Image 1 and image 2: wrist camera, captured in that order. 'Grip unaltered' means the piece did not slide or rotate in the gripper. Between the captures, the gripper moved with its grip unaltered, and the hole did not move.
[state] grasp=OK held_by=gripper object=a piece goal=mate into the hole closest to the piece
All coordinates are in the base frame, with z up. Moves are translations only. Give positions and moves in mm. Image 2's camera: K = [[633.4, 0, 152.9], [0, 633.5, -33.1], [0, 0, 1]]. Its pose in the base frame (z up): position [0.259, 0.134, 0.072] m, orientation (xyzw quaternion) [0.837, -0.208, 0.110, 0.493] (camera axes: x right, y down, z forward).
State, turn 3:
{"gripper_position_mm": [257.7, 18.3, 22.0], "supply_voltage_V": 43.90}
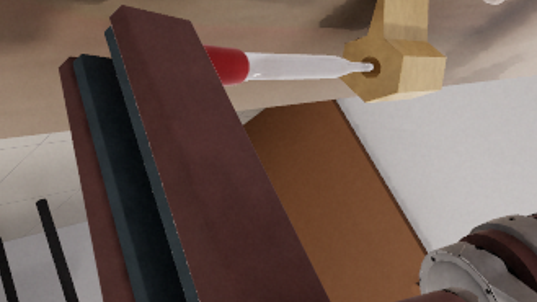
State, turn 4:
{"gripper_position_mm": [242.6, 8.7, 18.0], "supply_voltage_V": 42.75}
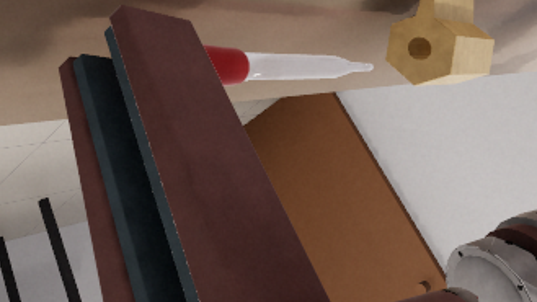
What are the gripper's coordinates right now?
[242.6, 8.7, 18.0]
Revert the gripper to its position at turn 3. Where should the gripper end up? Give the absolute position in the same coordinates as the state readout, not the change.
[257.7, 18.3, 22.0]
